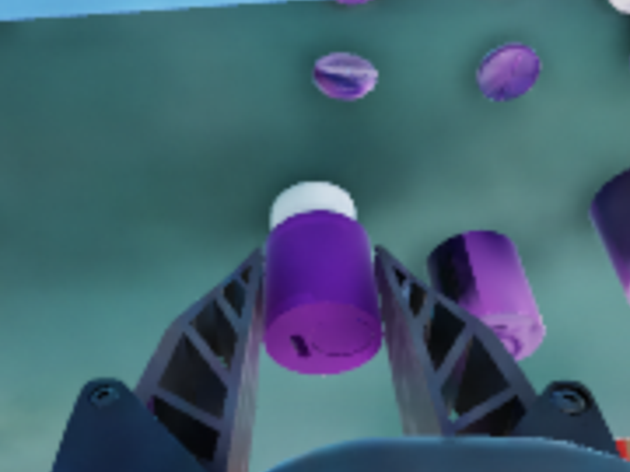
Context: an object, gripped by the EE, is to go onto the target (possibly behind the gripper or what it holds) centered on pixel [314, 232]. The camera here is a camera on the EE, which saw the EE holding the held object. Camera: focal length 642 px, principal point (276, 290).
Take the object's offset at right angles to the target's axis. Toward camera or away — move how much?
2.5 mm away from the camera.
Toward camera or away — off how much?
2.5 mm toward the camera.
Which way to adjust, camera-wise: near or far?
Far.
